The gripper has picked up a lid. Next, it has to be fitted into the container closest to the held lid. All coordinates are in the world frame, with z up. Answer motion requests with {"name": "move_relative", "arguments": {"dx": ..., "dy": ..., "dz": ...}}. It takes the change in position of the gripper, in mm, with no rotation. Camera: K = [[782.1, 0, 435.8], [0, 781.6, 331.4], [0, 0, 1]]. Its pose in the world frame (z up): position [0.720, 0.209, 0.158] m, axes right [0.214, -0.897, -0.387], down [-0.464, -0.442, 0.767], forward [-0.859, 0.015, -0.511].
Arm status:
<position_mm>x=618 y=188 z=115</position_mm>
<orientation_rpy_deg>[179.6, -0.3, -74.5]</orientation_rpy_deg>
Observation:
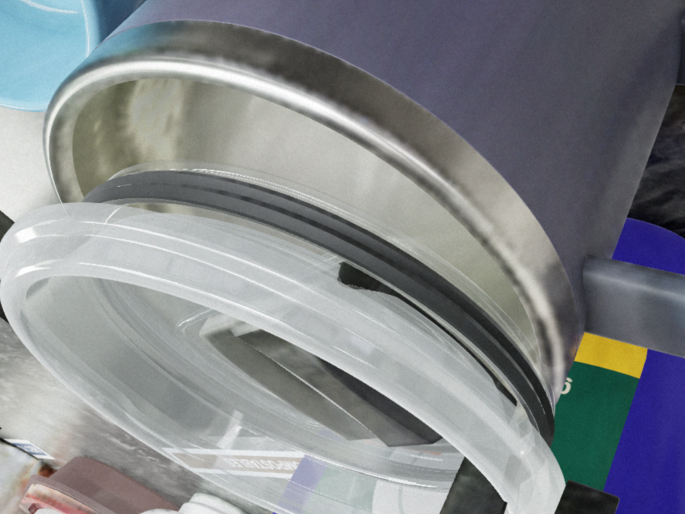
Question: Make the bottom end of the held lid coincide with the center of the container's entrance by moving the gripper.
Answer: {"name": "move_relative", "arguments": {"dx": 1, "dy": 7, "dz": -3}}
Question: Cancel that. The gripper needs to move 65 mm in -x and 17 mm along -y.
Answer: {"name": "move_relative", "arguments": {"dx": -65, "dy": -17, "dz": 0}}
